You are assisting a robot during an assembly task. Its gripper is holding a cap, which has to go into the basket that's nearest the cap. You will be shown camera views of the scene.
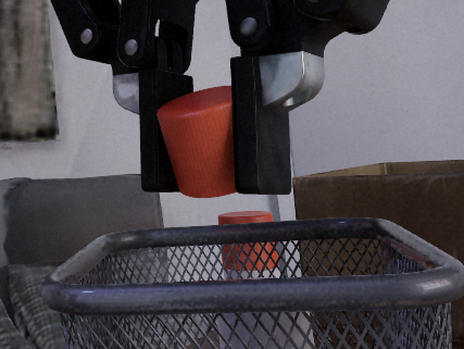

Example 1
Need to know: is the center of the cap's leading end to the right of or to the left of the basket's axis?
Left

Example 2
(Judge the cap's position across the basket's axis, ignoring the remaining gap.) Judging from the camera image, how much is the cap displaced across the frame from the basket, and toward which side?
1 mm toward the left

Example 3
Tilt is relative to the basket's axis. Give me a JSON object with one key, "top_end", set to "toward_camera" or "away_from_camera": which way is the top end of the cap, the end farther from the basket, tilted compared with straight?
{"top_end": "toward_camera"}

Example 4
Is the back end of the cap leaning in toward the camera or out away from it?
toward

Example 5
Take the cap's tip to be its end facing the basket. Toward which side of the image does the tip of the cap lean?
Right

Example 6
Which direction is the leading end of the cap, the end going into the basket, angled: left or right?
right

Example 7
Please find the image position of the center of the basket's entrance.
(233, 247)

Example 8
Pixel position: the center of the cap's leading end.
(223, 178)

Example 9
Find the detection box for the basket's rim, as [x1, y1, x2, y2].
[43, 221, 458, 285]

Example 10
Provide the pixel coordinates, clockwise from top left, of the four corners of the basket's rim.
(43, 285), (111, 233), (370, 221), (458, 274)

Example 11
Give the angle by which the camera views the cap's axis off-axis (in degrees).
70°

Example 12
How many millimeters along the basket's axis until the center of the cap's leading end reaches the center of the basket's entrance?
20 mm

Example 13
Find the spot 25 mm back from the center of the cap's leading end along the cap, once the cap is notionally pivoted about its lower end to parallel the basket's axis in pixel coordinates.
(213, 96)

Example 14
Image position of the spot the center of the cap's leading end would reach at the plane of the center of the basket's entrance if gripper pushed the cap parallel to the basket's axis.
(230, 247)
